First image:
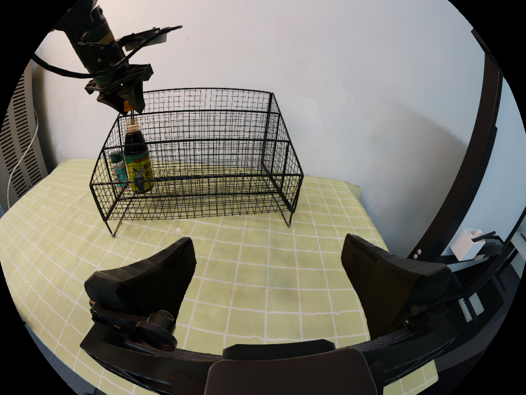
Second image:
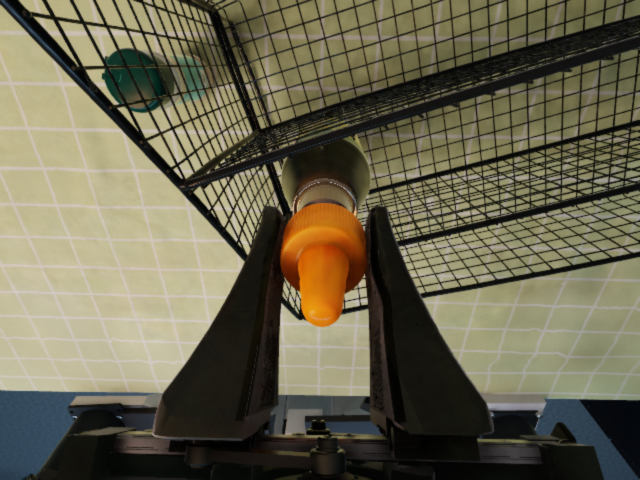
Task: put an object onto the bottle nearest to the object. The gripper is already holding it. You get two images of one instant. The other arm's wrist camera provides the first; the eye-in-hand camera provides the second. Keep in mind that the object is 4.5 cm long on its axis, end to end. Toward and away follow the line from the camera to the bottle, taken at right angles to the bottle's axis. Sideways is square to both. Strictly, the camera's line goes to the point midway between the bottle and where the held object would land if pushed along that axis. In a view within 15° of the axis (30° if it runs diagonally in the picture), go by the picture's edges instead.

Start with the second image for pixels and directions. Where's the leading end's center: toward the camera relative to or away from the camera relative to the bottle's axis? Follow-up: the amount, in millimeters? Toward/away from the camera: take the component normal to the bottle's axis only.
1.9 mm toward
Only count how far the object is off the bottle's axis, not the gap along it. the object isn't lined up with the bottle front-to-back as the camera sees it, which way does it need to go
back, away from the camera
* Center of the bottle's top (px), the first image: (132, 126)
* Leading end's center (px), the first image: (132, 109)
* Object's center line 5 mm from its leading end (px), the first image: (131, 107)
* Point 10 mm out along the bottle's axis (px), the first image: (132, 121)
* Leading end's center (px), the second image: (324, 239)
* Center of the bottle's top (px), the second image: (324, 213)
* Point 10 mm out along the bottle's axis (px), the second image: (324, 221)
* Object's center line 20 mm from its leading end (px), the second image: (323, 268)
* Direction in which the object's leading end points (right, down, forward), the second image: [0.03, -0.48, 0.88]
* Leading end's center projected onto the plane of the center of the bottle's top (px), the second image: (325, 209)
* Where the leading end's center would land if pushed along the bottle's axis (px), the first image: (133, 125)
